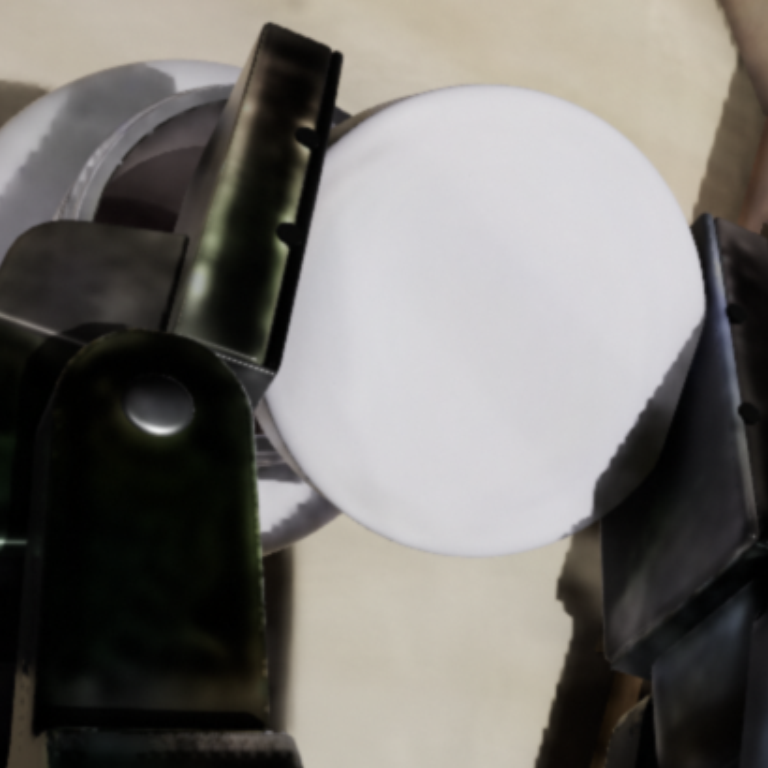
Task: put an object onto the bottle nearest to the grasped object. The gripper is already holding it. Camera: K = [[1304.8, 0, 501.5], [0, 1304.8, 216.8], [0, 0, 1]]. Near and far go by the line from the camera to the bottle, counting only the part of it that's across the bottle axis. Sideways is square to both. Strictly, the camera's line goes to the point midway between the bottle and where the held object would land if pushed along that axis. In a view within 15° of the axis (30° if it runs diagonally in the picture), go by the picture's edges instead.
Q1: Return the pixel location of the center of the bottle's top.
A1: (266, 262)
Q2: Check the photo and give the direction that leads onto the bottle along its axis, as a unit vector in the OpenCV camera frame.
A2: [-0.43, 0.21, 0.88]
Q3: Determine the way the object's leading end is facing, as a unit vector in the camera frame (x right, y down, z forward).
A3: [-0.31, 0.01, 0.95]
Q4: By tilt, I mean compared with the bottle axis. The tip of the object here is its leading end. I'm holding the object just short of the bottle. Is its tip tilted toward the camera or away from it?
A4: Away from the camera.
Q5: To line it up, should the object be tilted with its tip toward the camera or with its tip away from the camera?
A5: Tilt it 11.5° with its tip toward the camera.
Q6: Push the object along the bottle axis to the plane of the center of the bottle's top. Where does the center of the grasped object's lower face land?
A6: (425, 323)
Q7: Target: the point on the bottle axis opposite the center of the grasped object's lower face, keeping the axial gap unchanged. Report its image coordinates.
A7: (288, 247)
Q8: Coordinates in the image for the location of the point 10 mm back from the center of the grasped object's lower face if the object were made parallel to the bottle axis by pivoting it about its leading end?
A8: (502, 295)
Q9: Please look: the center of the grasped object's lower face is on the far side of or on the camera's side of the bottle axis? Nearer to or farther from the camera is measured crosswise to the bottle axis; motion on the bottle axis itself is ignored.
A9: Far side
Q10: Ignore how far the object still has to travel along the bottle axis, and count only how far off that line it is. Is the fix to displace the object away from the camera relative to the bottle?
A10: No
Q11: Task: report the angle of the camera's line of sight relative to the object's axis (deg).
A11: 16.6°
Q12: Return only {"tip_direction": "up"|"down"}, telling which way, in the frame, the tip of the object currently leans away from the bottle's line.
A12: {"tip_direction": "up"}
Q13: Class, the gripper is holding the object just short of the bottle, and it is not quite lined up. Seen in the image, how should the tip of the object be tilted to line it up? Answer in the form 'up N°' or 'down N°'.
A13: down 7.5°
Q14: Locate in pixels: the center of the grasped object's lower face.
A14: (455, 312)
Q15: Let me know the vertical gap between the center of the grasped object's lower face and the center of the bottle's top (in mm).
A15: 7.3 mm
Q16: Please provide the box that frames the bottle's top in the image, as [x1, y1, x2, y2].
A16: [67, 81, 442, 454]
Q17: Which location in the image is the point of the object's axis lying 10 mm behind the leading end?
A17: (489, 319)
